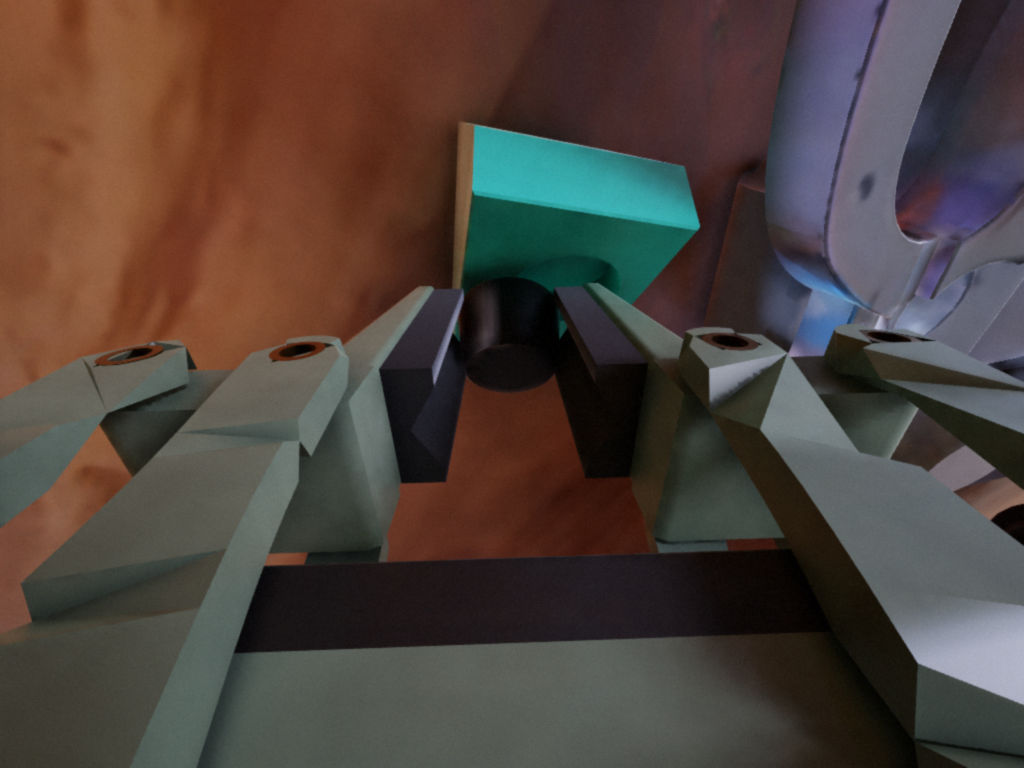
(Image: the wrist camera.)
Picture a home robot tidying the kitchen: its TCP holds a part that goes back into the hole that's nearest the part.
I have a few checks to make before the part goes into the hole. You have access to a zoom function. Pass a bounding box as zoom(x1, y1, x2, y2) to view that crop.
zoom(310, 190, 640, 520)
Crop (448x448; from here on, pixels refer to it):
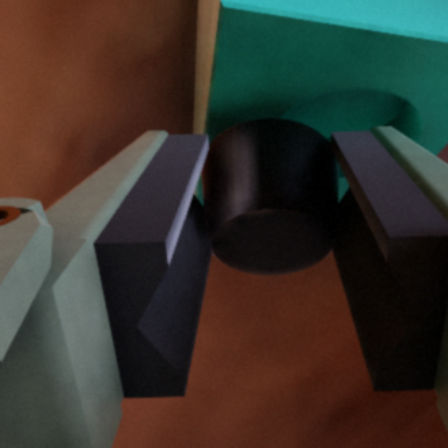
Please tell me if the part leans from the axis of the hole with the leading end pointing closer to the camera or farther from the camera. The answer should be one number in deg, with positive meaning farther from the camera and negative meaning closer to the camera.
10
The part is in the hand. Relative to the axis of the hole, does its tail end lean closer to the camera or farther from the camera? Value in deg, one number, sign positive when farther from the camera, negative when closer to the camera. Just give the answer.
-10
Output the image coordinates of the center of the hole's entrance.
(345,138)
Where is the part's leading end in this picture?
(269,168)
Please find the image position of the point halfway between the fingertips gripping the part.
(270,187)
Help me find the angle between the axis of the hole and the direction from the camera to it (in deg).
55
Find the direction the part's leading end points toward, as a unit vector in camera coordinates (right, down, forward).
[-0.03, -0.85, 0.52]
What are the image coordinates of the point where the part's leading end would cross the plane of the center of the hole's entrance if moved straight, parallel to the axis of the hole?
(269,140)
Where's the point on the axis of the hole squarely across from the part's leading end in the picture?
(348,167)
